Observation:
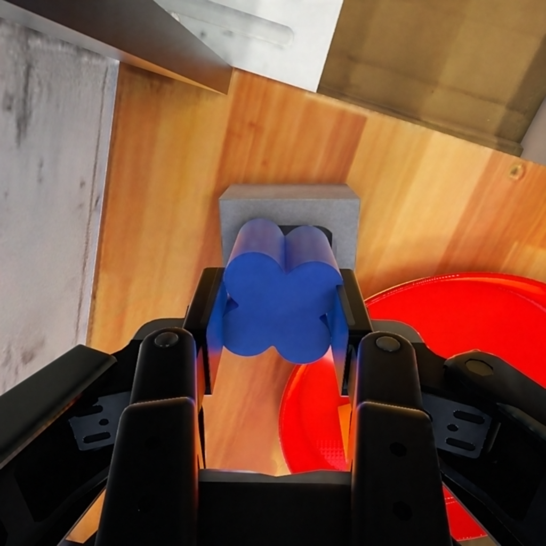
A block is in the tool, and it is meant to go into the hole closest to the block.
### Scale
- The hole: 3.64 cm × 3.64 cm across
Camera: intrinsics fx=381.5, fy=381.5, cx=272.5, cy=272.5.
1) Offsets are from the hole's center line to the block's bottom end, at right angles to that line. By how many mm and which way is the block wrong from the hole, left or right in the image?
4.7 mm left

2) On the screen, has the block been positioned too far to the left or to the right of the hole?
It has been positioned too far to the left.

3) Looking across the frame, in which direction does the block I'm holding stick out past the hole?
To the left.

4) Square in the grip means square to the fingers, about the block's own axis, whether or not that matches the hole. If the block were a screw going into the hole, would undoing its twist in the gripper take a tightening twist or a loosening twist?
It would take a loosening twist of 8.9 degrees.

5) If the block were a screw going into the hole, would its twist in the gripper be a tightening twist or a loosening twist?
It would be a tightening twist of 8.9 degrees.

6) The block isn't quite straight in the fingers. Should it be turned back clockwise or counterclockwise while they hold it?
It should be turned back counterclockwise, 8.9 degrees.

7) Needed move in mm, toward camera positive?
-3.0 mm

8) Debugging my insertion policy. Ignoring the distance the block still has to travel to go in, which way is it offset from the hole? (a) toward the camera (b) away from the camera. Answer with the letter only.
a

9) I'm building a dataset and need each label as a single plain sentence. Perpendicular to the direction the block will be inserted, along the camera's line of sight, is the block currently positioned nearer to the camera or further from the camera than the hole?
It is positioned nearer to the camera.

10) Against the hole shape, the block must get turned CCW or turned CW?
CCW

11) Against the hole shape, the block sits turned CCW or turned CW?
CW
